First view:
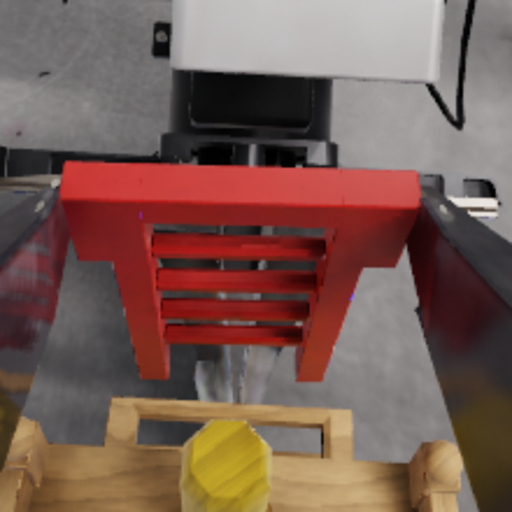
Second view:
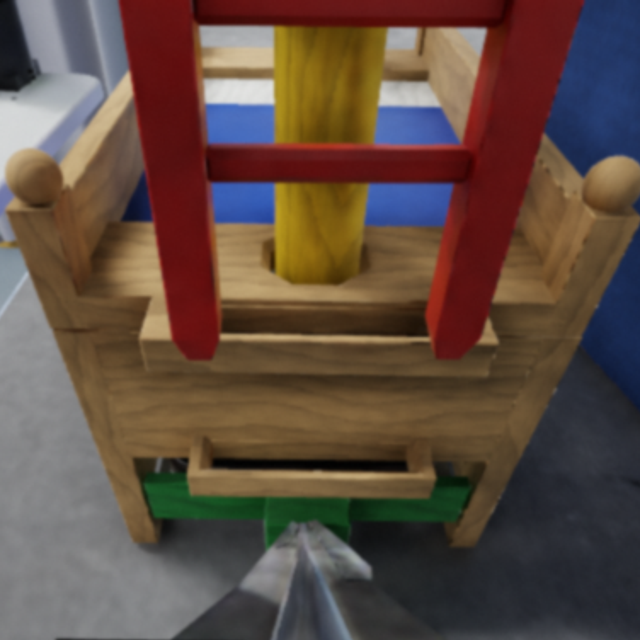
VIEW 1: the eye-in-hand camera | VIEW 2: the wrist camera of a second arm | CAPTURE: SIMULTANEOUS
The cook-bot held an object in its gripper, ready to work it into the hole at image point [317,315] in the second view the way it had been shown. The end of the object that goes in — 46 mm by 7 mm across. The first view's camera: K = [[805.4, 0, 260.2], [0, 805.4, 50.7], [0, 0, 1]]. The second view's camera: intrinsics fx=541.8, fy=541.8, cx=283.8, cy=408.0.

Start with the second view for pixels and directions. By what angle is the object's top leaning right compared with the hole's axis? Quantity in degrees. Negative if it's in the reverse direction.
-0.2

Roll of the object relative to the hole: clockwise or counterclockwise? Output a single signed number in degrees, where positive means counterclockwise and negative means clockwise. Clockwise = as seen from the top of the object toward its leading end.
1.9

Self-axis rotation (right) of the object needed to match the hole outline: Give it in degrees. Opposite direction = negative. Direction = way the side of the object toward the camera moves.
-1.9

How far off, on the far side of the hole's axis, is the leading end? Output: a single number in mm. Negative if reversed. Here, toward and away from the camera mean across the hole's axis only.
-14

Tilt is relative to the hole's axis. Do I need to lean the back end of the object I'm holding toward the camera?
Yes.

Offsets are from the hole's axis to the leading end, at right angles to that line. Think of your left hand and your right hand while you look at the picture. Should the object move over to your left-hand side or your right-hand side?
It should move over to the left-hand side.

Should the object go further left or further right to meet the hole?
left
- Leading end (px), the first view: (231, 372)
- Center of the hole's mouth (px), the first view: (229, 431)
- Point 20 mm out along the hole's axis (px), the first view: (231, 404)
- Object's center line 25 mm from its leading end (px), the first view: (233, 340)
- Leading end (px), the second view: (323, 353)
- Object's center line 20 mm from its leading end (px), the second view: (332, 233)
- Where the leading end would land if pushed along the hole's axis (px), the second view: (322, 366)
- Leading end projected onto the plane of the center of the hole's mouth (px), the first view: (231, 376)

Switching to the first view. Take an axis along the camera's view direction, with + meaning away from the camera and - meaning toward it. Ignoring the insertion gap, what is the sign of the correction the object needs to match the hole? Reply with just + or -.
-

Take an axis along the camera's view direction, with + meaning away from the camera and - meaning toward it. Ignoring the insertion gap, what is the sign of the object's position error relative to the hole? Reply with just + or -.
+
